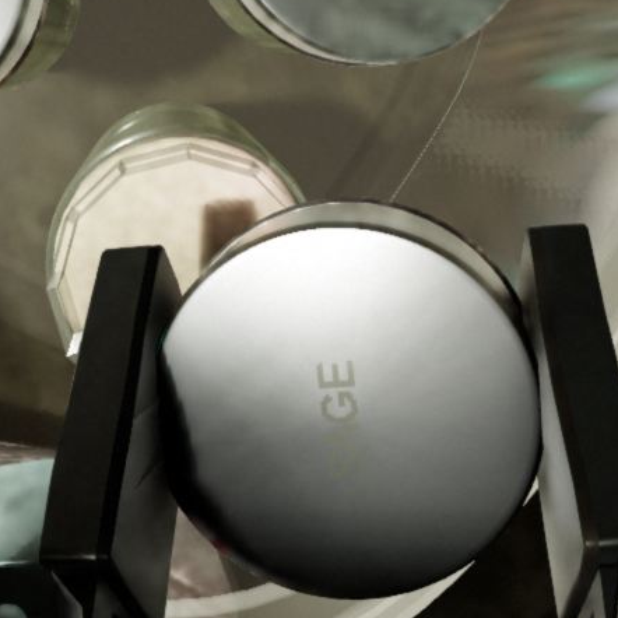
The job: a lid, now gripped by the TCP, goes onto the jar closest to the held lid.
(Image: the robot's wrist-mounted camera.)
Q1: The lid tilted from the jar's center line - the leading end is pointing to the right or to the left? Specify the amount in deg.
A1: 15° right

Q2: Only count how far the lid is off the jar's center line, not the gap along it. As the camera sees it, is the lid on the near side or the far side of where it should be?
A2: the far side

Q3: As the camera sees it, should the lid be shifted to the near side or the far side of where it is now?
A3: the near side

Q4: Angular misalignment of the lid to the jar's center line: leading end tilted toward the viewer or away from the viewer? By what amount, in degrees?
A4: 6° away

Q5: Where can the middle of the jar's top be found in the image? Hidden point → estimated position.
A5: (188, 287)

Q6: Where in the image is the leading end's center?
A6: (351, 377)

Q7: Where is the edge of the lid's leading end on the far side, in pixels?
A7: (405, 540)

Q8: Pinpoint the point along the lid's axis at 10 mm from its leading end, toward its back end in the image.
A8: (344, 406)

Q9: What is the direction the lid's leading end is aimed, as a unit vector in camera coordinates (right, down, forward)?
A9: [0.12, -0.19, 0.97]

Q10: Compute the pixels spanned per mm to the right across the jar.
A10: 7.4

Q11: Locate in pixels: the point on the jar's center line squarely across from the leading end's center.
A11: (193, 325)

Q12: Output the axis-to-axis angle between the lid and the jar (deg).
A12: 16
